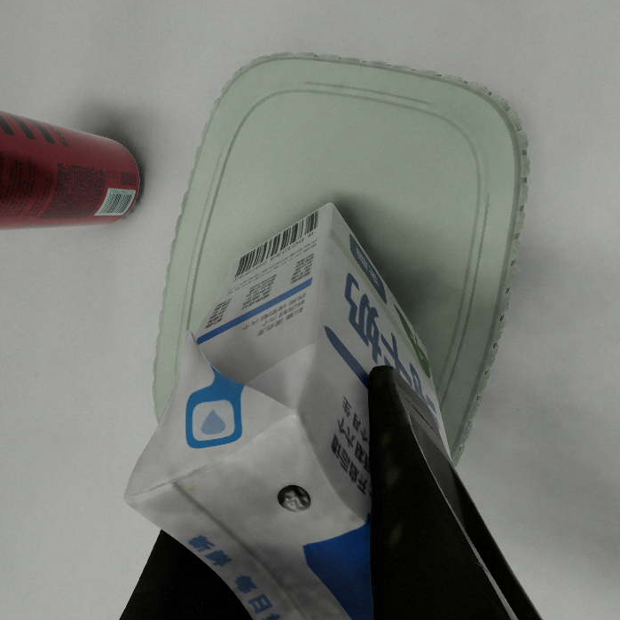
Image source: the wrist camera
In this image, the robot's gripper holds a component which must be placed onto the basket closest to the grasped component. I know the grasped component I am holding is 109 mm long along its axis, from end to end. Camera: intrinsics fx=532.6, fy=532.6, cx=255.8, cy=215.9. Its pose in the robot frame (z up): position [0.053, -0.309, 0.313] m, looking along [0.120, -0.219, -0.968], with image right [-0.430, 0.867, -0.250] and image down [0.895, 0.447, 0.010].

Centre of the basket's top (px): (319, 291)
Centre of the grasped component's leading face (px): (328, 300)
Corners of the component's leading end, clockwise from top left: (232, 258), (331, 200), (426, 341), (326, 387)
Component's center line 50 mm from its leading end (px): (319, 388)
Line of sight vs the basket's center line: 11°
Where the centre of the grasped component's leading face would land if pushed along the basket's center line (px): (333, 293)
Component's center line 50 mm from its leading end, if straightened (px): (306, 330)

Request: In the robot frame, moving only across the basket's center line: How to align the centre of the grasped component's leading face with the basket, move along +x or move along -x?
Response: +x

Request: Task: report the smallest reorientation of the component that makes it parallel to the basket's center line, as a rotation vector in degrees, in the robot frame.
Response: [12, -16, 0]

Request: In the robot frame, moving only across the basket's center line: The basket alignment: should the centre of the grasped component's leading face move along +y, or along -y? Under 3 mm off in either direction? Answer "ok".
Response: -y

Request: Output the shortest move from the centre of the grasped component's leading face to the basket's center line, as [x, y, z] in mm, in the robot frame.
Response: [1.9, -5.2, 0.0]

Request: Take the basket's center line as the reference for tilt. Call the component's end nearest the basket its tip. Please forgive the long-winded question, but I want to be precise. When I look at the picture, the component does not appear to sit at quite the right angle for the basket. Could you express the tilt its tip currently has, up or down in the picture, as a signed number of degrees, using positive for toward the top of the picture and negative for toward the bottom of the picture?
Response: +19°

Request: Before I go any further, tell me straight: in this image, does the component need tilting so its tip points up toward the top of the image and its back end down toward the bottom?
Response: No

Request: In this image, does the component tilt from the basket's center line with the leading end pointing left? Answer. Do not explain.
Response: Yes

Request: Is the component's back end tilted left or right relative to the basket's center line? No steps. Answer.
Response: Right
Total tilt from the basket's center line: 20°
